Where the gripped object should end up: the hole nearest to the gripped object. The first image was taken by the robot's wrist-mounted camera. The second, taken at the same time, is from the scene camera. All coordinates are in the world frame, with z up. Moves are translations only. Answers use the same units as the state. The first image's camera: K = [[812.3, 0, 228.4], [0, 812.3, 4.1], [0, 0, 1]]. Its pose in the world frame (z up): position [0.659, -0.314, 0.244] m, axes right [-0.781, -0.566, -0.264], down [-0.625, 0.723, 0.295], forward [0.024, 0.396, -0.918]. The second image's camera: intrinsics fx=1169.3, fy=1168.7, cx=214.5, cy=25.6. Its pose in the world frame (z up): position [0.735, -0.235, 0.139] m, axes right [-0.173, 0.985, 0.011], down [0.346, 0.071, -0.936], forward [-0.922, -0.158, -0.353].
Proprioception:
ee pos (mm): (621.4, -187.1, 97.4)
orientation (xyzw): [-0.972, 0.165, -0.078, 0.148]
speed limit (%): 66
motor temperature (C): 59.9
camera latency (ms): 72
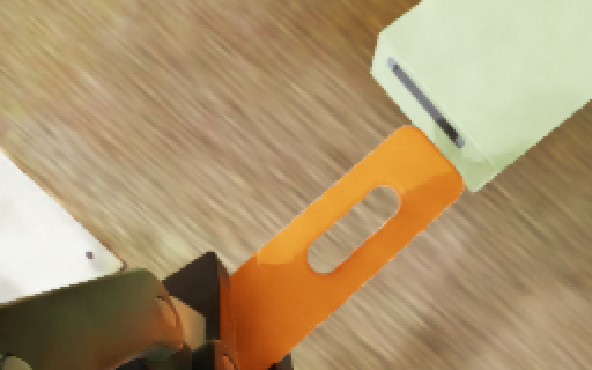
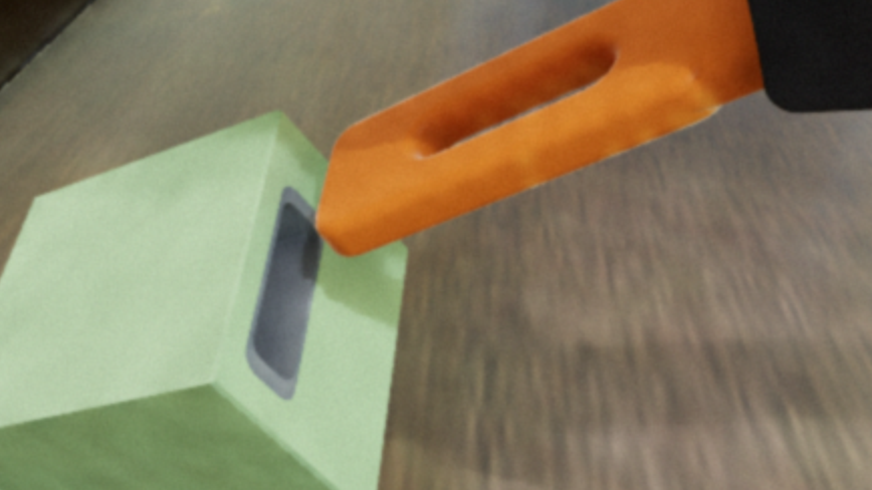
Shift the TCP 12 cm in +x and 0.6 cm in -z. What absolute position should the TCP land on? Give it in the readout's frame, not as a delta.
(741.4, -187.1, 91.4)

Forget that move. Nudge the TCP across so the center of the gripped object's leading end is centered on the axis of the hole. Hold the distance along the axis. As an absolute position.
(631.4, -186.9, 91.9)

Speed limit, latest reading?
66%
